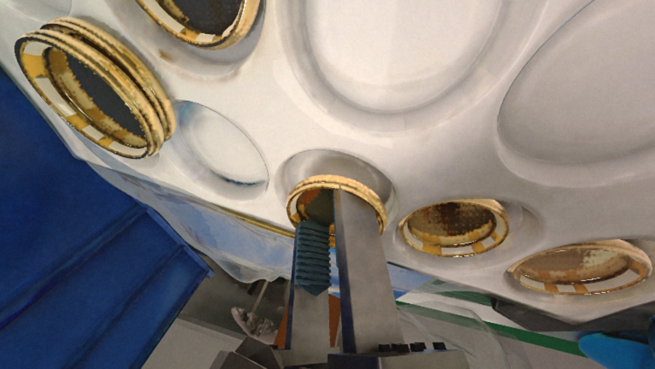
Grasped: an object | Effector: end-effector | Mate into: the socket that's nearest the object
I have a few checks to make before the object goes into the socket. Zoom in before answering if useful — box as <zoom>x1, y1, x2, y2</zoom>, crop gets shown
<zoom>180, 60, 450, 330</zoom>
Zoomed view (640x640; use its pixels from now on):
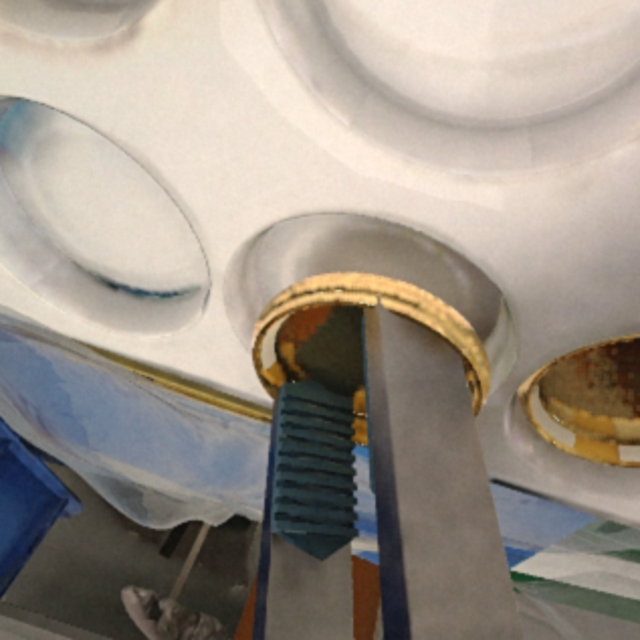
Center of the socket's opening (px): (361, 335)
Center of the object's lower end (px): (370, 356)
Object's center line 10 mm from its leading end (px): (362, 384)
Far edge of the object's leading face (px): (351, 415)
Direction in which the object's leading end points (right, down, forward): [0.23, -0.66, 0.71]
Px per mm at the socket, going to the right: 3.4
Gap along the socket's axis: 3.8 mm
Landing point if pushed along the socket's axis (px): (372, 347)
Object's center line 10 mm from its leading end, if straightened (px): (362, 384)
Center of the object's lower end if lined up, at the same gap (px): (358, 344)

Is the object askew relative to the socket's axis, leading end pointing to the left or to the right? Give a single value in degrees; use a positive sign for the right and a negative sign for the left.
-0.9

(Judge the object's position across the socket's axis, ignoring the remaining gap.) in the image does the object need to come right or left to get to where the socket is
left

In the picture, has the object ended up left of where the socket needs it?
No
